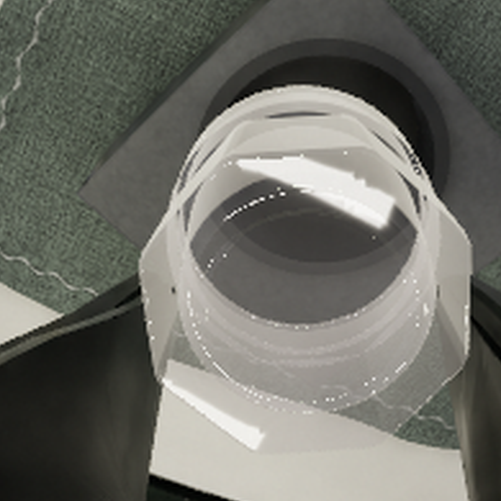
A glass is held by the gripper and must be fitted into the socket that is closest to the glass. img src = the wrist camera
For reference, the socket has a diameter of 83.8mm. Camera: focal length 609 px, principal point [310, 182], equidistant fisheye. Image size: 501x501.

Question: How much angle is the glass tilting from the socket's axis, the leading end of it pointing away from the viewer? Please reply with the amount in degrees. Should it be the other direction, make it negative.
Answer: 15
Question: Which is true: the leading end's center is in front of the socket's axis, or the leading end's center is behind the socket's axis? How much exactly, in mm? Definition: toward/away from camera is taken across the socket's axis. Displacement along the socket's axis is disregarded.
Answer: behind, 2.8 mm
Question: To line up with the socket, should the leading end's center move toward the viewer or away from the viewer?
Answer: toward
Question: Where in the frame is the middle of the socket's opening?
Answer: [324, 166]
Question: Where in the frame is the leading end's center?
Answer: [302, 212]
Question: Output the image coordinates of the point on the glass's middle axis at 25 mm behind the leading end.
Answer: [303, 231]
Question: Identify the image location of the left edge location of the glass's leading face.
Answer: [178, 226]
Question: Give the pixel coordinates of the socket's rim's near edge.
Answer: [312, 55]
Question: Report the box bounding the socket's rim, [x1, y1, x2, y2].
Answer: [210, 55, 434, 262]
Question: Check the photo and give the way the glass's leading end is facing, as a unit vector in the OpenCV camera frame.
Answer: [-0.03, -0.17, 0.99]
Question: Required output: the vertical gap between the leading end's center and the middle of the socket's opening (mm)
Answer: 30.0 mm
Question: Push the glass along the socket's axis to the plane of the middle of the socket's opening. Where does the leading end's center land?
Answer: [299, 176]
